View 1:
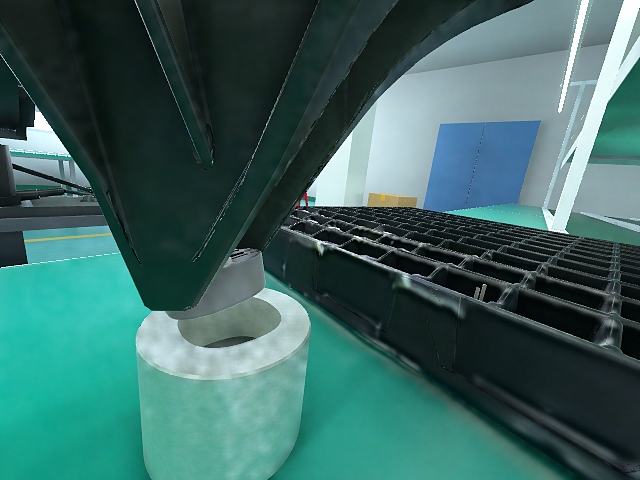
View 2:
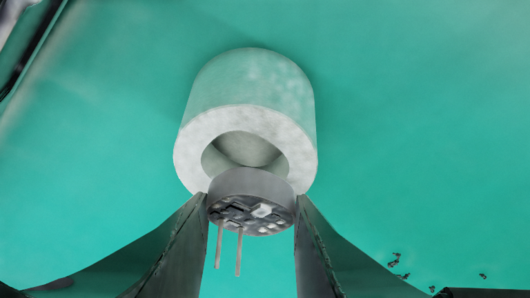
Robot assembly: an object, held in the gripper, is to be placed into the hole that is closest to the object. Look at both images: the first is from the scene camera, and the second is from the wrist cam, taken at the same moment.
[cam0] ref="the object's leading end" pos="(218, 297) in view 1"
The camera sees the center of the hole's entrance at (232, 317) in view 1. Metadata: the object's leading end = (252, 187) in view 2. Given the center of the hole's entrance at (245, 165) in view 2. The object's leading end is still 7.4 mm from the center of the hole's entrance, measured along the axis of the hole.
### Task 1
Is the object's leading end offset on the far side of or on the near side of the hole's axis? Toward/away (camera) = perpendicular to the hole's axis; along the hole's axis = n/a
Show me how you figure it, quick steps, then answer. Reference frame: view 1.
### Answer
View 1: leading end at (218, 297), hole at (232, 317)
View 2: leading end at (252, 187), hole at (245, 165)
Let g be the gap along the axis, d the offset away from view 1's camera, and s the offset to the right in view 1
s ≈ -3.8 mm
In view 1 it looks 5.8 mm out along the axis: 0.86 g + 0.51 d + 0.01 s = 5.8
In view 2 it looks 3.0 mm across the axis (right is positive): -0.82 d - 0.57 s = 3.0
Solving: g = 7.4 mm, d = -1.0 mm
So: near side
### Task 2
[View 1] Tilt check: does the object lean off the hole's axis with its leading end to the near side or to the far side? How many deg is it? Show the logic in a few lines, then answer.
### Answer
Leading end at (218, 297)
10 mm back along its center line: (209, 263)
If it were straight, that would be at (219, 263)
The difference has a component of 1.6 px to the far side
At about 1.26 px/mm, that's 1.6 / 1.26 = 1.3 mm
Its tail end leans asin(1.3 / 10) = 7° that way, so its leading end points to the near side
So: near side, 7°
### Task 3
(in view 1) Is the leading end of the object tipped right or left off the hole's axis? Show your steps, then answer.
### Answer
Leading end at (218, 297)
10 mm back along its center line: (209, 263)
If it were straight, that would be at (219, 263)
The difference has a component of 9.6 px left
At about 3.93 px/mm, that's 9.6 / 3.93 = 2.4 mm
Its tail end leans asin(2.4 / 10) = 14° that way, so its leading end points right
So: right
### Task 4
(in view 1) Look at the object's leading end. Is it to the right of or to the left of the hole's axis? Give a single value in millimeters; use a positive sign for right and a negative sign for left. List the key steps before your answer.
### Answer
Leading end at (218, 297), hole at (232, 317)
Gap along the axis ≈ 7.4 mm
Pushed straight in, it lands at (218, 320)
Its miss has a component of 13.9 px left
Scale that way ≈ 3.63 px/mm
Offset = 13.9 / 3.63 = 3.8 mm
So: -3.8
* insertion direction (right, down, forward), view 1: [-0.11, 0.97, 0.24]
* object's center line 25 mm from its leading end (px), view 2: (247, 262)
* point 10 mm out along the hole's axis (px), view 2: (242, 186)
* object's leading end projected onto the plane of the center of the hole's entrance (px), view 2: (253, 172)
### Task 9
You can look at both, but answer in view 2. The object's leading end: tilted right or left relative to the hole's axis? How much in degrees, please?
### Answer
left, 2°
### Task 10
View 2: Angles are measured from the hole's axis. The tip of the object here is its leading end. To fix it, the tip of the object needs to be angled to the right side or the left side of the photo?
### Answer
It needs to be angled to the right side.
